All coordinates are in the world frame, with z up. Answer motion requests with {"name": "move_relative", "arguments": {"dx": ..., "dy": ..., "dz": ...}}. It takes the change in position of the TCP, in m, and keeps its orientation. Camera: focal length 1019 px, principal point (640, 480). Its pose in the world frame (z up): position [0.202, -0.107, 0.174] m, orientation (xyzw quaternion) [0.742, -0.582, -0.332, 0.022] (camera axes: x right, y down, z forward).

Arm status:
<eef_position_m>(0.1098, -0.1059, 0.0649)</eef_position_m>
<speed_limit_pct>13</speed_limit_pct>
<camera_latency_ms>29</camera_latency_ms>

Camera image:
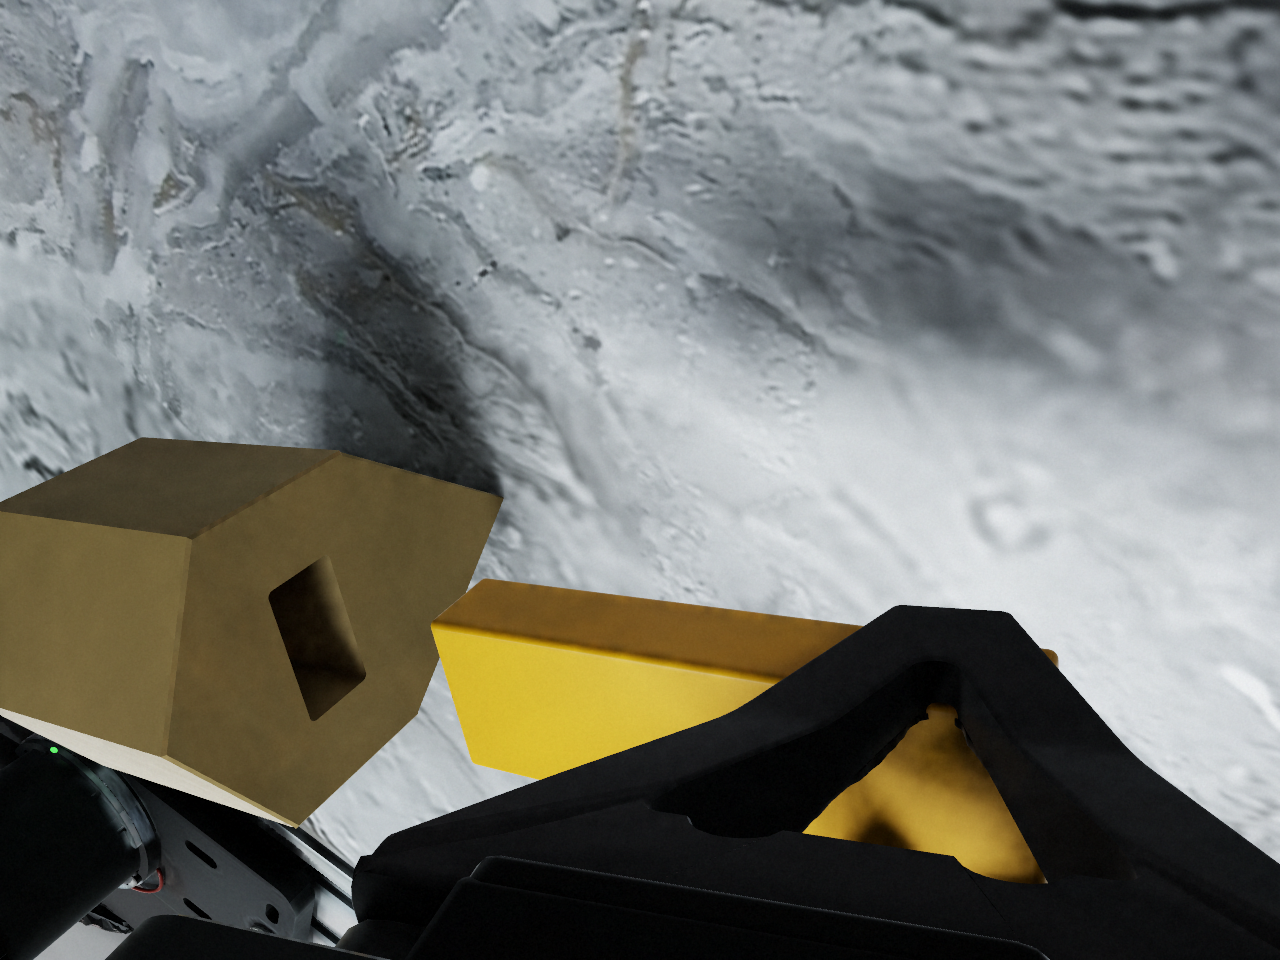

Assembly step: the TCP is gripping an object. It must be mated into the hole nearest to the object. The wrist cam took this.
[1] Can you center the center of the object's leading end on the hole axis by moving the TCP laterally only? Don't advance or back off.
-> {"name": "move_relative", "arguments": {"dx": -0.0052, "dy": -0.0016, "dz": -0.0068}}
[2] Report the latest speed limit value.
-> 13%
